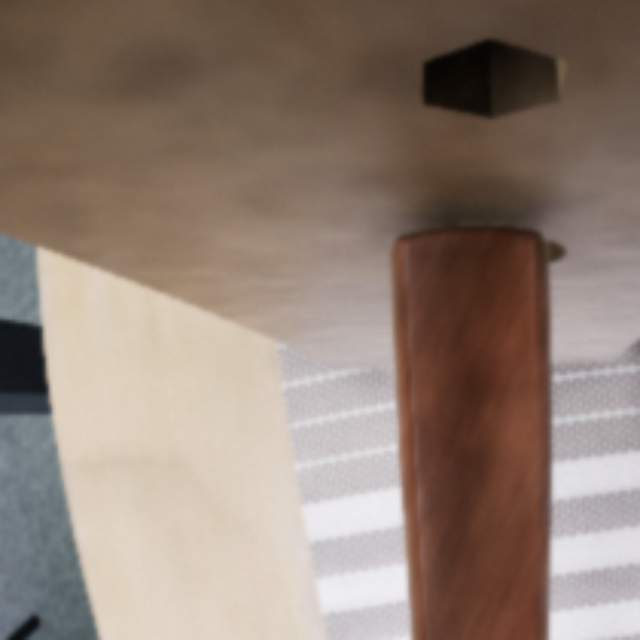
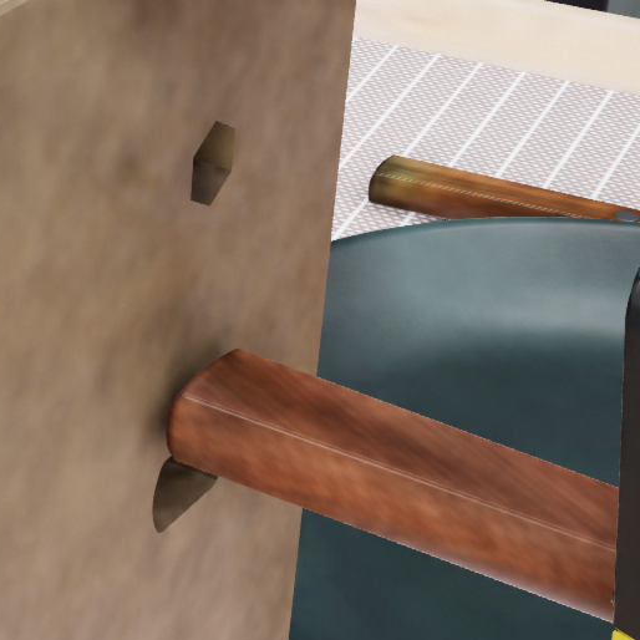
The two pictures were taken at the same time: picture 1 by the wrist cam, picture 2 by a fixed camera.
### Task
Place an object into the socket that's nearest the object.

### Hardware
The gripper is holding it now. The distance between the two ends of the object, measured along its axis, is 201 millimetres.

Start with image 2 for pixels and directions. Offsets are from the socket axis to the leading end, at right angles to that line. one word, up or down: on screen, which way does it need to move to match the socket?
down
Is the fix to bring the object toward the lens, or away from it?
Away from the lens, 9.5 mm.
